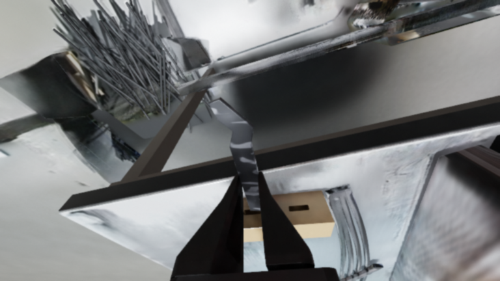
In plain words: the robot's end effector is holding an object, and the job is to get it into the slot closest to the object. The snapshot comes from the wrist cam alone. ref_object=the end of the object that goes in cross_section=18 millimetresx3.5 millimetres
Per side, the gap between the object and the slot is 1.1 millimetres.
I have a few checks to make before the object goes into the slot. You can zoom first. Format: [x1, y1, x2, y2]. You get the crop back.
[210, 140, 310, 240]
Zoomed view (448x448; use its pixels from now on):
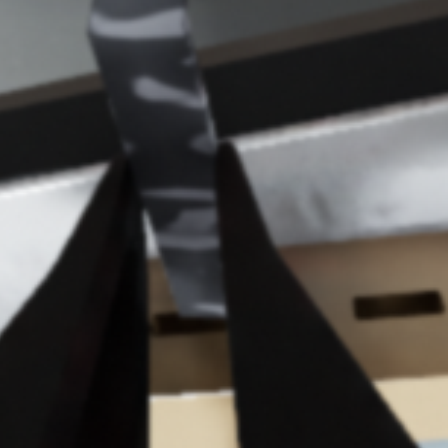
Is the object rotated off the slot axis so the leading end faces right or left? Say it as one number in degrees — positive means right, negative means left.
1
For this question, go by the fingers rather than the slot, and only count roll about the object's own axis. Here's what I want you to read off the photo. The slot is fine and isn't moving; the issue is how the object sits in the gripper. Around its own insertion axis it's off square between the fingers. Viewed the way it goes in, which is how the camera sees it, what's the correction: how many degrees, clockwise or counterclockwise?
9 degrees counterclockwise
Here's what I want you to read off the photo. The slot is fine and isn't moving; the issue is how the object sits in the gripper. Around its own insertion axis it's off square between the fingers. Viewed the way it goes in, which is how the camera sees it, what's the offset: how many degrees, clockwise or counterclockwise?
9 degrees clockwise
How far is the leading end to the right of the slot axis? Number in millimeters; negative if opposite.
6
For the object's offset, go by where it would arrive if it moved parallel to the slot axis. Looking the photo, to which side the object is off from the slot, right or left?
Right
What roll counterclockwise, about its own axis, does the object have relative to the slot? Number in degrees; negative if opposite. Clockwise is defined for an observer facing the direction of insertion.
-8
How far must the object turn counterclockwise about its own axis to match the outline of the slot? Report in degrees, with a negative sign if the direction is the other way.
8
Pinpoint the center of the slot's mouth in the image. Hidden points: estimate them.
(192, 322)
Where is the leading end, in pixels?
(217, 312)
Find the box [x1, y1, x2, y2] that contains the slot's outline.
[150, 307, 236, 337]
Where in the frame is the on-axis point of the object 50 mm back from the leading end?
(179, 179)
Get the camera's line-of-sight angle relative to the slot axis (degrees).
30°
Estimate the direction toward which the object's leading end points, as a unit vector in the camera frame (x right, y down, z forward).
[0.18, 0.78, 0.60]
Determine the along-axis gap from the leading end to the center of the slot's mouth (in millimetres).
1 mm
